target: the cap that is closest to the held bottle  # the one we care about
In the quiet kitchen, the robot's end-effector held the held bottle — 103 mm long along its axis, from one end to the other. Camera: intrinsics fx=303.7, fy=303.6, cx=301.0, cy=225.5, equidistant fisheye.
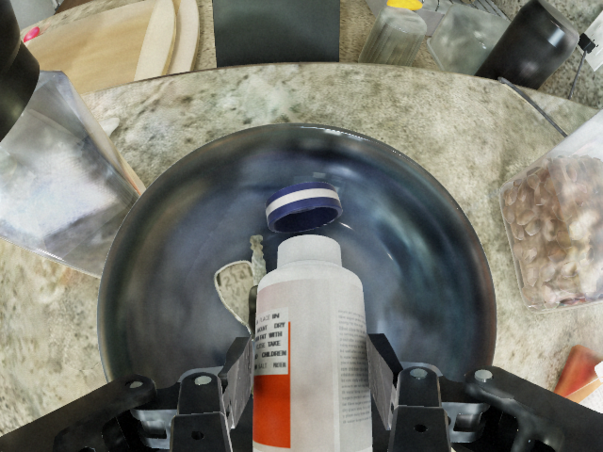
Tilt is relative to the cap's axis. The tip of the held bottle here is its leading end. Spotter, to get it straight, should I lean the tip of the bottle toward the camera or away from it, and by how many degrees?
Toward the camera, 16°

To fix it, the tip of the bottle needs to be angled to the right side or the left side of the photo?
It needs to be angled to the left side.

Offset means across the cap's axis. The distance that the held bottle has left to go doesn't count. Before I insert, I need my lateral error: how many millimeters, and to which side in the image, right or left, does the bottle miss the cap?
2 mm, left

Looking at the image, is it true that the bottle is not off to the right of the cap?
Yes
